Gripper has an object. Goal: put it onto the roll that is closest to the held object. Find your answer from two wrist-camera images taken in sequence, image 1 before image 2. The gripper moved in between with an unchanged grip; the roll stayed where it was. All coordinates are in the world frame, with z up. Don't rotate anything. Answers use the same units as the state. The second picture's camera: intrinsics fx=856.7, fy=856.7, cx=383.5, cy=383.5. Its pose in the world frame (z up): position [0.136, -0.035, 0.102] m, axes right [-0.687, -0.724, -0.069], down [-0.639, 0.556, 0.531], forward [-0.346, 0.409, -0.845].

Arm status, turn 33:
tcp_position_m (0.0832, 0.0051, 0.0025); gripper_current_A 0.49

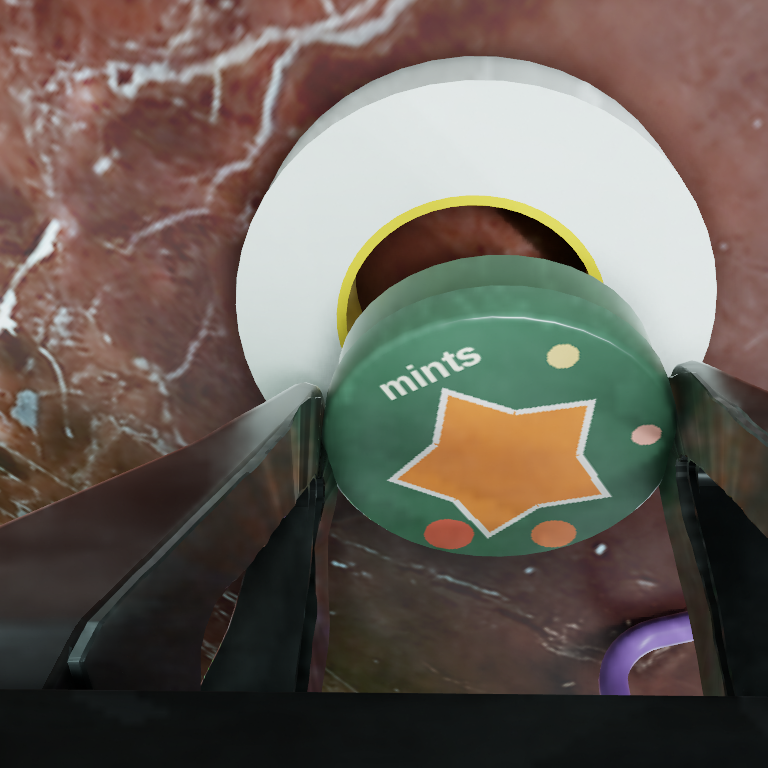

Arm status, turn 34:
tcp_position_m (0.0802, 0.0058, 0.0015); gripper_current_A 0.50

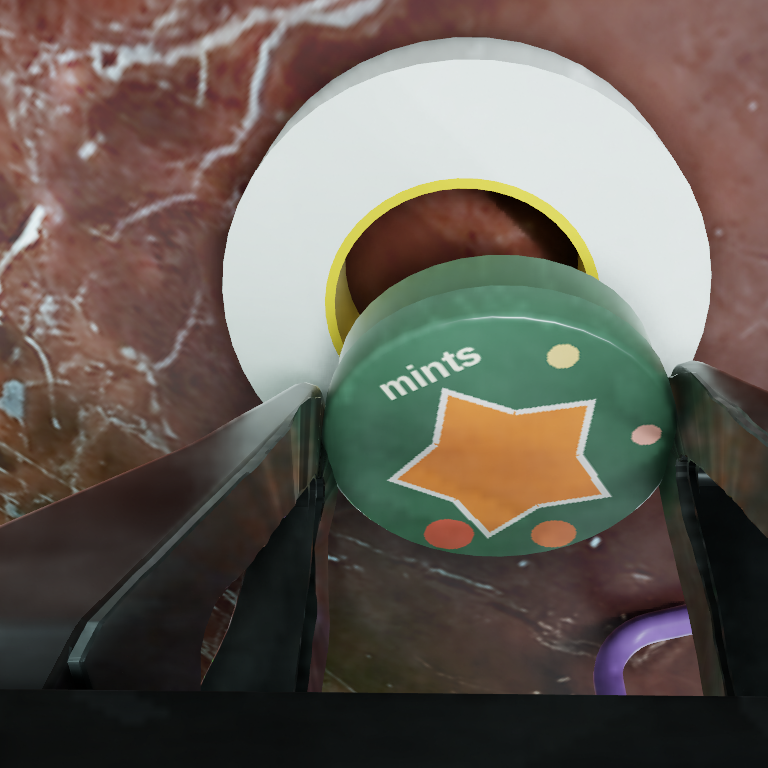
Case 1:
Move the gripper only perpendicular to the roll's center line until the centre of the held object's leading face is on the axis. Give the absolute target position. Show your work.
Now at (0.0802, 0.0058, 0.0015)
Move by (0.0094, -0.0020, 0.0000)
x: 0.0802 + 0.0094 = 0.0896
y: 0.0058 - 0.0020 = 0.0038
z: 0.0015 + 0.0000 = 0.0015
Answer: (0.0896, 0.0038, 0.0015)
